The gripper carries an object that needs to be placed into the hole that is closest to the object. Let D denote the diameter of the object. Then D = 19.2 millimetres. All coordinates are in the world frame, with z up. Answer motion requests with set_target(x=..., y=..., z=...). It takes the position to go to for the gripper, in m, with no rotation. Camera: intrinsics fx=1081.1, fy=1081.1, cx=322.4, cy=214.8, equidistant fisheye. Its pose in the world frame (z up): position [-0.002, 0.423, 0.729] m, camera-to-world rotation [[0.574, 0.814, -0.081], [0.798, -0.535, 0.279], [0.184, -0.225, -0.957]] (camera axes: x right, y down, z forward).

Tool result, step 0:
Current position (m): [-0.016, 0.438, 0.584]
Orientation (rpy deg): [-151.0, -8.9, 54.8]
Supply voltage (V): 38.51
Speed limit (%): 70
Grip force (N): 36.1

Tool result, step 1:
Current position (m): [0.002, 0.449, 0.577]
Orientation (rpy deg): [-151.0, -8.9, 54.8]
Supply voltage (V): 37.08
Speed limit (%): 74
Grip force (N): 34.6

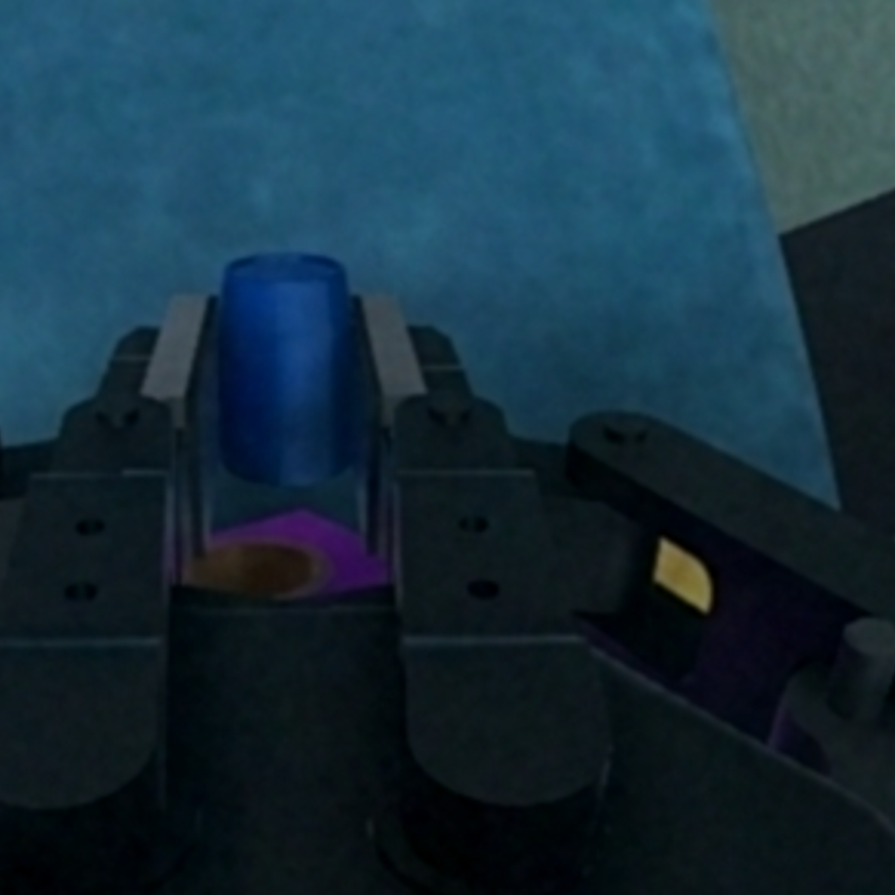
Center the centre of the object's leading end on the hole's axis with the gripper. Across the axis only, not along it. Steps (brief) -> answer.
Now at [0.002, 0.449, 0.577]
Move by [-0.004, -0.004, -0.004]
x: 0.002 - 0.004 = -0.002
y: 0.449 - 0.004 = 0.445
z: 0.577 - 0.004 = 0.573
=> set_target(x=-0.002, y=0.445, z=0.573)

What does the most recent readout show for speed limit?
74%
